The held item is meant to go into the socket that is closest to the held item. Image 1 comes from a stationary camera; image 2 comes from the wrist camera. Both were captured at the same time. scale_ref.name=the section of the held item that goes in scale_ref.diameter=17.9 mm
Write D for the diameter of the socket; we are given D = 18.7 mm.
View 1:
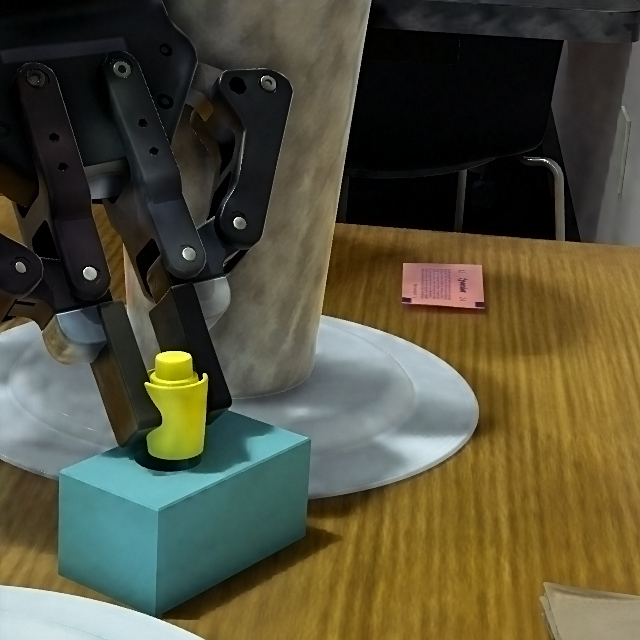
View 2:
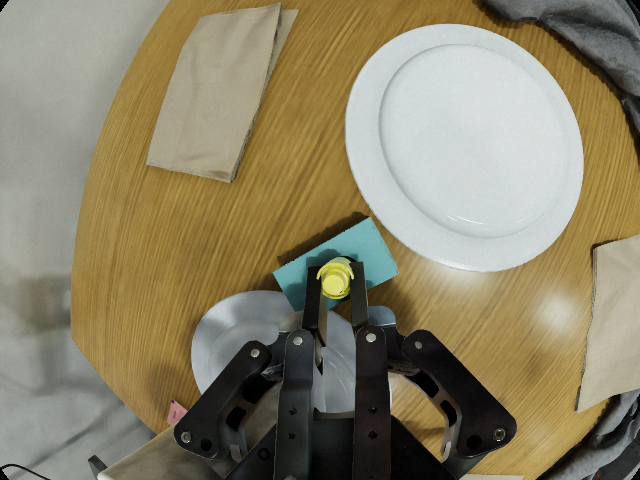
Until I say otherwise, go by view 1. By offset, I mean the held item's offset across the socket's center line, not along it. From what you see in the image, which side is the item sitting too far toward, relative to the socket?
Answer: The right

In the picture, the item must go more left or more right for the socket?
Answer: More left
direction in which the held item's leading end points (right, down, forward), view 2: [0.20, -0.14, 0.97]
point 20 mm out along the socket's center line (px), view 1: (170, 390)
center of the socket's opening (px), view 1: (167, 457)
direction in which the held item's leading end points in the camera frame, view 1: [0.00, 0.95, 0.30]

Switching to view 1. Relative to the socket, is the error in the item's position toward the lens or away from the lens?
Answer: Toward the lens

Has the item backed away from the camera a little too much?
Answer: No
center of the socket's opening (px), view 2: (344, 272)
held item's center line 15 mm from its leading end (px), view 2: (336, 277)
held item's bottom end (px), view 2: (340, 270)
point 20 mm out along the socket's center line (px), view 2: (338, 280)
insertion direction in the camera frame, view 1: [-0.06, 0.94, 0.32]

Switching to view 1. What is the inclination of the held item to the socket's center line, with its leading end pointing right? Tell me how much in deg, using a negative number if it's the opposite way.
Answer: 3

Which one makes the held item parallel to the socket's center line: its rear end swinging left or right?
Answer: right
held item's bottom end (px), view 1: (175, 449)

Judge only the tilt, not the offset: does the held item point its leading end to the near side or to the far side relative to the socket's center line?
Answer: near side
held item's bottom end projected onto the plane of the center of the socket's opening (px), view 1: (175, 459)
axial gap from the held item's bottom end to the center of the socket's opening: 3 mm
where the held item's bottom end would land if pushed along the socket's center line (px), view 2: (341, 269)

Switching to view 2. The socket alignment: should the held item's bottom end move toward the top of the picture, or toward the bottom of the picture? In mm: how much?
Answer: 2 mm down
